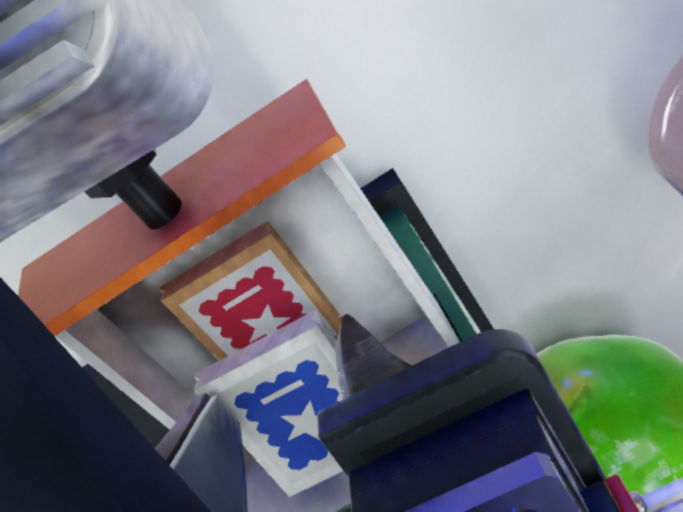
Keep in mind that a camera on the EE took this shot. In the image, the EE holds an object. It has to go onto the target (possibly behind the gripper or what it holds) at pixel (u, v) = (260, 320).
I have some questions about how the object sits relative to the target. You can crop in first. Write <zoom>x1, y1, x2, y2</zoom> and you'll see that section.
<zoom>100, 120, 490, 510</zoom>
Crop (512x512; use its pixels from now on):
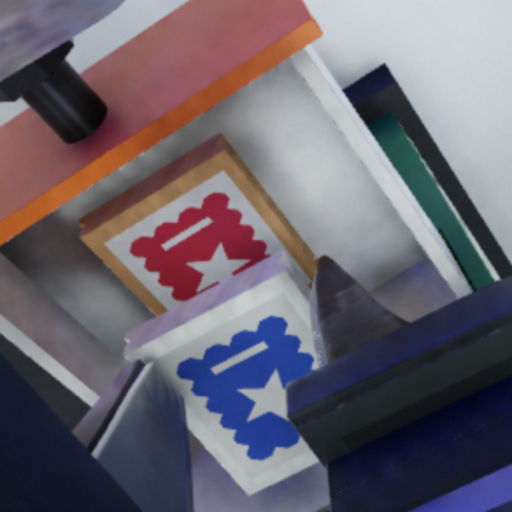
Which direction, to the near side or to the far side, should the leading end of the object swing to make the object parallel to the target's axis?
near side
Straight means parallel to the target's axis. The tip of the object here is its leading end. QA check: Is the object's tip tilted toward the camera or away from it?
The tip is tilted 5° away from the camera.
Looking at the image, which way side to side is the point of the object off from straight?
Right
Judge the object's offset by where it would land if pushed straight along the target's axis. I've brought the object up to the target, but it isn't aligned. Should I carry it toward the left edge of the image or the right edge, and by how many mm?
The left edge, 4.2 mm
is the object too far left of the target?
no
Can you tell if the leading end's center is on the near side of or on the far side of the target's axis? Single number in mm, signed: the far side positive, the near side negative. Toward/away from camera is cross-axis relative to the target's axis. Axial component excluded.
8.3
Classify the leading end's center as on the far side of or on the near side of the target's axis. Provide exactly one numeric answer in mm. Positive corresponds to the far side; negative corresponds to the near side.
8.3
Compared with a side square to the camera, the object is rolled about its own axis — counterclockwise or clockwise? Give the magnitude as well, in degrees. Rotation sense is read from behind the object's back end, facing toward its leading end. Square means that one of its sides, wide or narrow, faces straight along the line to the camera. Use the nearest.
counterclockwise, 25°
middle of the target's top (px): (211, 264)
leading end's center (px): (263, 368)
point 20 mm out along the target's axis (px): (229, 335)
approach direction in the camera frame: [-0.24, -0.55, 0.80]
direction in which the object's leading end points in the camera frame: [-0.13, -0.50, 0.85]
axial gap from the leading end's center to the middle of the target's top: 22.1 mm
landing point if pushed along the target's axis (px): (240, 289)
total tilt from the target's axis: 8°
